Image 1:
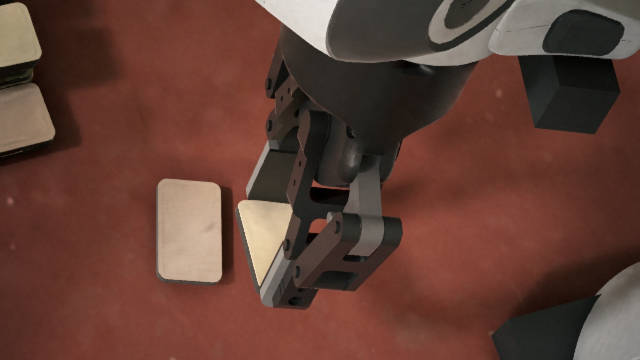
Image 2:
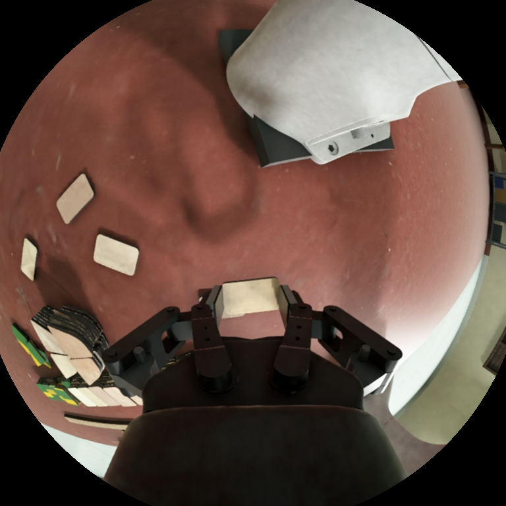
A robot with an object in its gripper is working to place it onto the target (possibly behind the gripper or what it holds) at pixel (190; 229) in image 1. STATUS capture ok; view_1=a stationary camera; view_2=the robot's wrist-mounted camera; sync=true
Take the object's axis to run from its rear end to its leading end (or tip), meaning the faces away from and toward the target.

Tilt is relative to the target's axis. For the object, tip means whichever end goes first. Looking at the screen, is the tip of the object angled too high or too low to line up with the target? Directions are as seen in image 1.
Too low
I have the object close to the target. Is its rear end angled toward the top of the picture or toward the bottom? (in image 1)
Top
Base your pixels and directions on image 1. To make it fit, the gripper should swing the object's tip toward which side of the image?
Right
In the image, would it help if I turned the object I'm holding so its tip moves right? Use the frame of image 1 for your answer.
Yes
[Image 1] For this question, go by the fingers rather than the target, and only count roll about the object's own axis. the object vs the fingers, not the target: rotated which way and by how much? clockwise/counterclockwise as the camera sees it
counterclockwise, 6°
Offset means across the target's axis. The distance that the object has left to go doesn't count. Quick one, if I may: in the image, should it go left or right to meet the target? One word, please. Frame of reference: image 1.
left
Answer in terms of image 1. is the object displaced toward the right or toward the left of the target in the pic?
toward the right
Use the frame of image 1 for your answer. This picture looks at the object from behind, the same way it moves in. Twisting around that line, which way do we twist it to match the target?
Clockwise.
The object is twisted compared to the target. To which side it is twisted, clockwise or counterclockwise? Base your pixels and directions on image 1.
Counterclockwise
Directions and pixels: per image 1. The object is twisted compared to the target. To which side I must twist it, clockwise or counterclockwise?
Clockwise
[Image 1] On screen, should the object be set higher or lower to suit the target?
higher
